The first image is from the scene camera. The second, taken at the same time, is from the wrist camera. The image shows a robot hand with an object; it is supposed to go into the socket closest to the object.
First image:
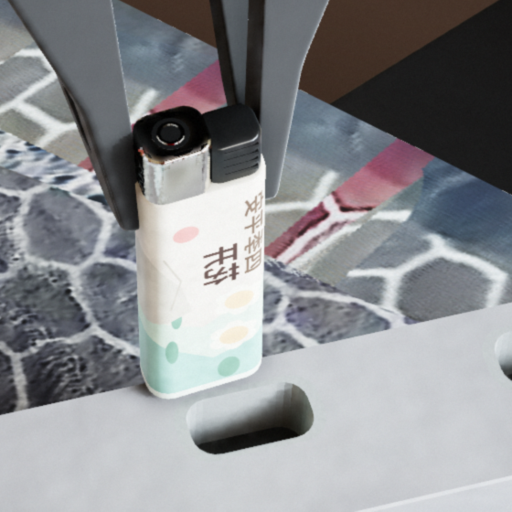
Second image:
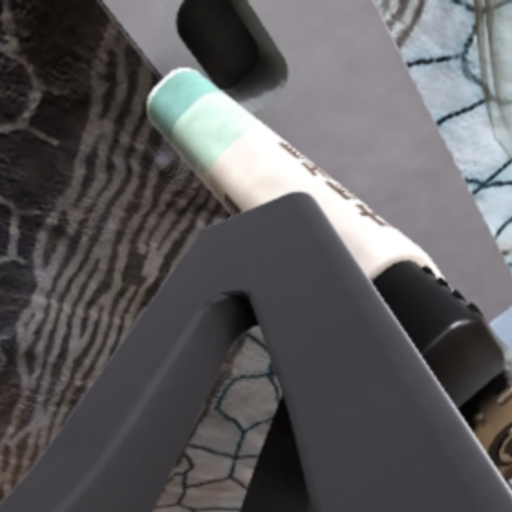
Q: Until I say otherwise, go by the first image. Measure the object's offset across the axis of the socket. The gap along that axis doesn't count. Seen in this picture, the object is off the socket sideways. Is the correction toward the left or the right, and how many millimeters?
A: Toward the right, 10 mm

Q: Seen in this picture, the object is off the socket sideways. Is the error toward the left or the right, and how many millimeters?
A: Toward the left, 10 mm

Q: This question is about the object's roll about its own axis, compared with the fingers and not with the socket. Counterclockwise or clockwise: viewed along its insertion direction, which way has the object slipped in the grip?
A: It has slipped counterclockwise in the grip.

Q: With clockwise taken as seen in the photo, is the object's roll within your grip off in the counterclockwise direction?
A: Yes

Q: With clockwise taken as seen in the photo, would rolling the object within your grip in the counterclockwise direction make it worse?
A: Yes

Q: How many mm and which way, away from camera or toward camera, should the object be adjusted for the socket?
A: 10 mm toward the camera.

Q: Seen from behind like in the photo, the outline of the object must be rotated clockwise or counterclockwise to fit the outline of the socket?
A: clockwise

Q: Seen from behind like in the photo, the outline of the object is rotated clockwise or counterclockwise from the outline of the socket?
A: counterclockwise

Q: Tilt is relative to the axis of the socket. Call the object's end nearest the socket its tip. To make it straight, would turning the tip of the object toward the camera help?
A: Yes

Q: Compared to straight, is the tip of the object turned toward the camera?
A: No

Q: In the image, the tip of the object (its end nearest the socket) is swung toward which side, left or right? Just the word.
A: right
